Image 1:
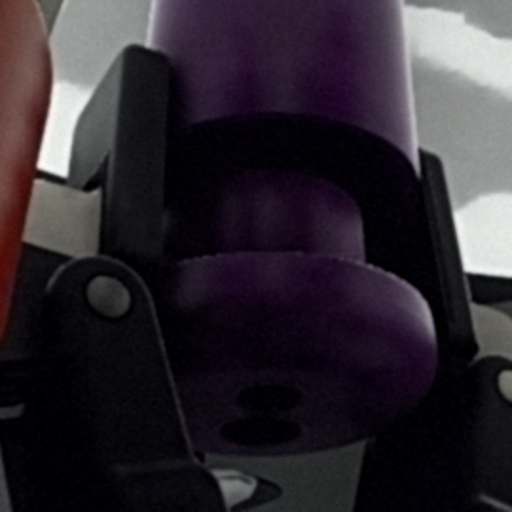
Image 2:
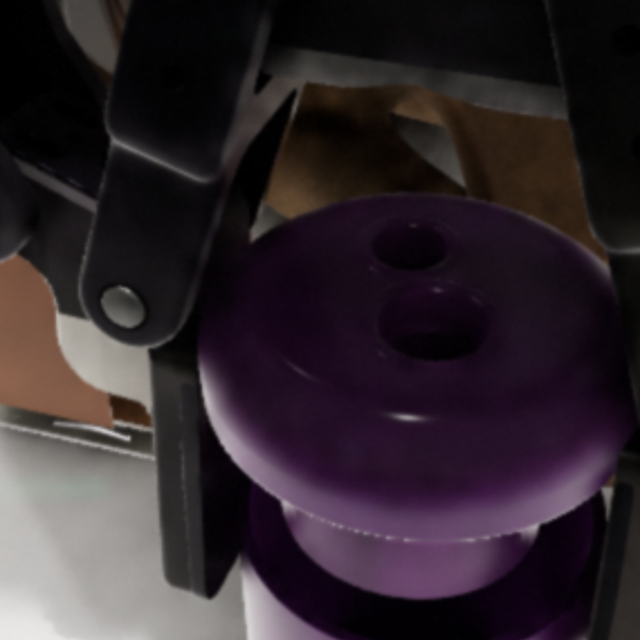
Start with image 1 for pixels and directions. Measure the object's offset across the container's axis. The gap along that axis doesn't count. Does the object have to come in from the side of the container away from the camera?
Yes
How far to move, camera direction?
2 mm toward the camera.
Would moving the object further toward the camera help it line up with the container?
Yes
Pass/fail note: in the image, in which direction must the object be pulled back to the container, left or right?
Right
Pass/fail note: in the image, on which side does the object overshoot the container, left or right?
Left
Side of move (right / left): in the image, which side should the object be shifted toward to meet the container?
Right
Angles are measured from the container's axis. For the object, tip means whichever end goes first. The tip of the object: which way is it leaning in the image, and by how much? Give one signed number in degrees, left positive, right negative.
2°
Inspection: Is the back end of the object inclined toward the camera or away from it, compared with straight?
The back end is inclined 3° toward the camera.
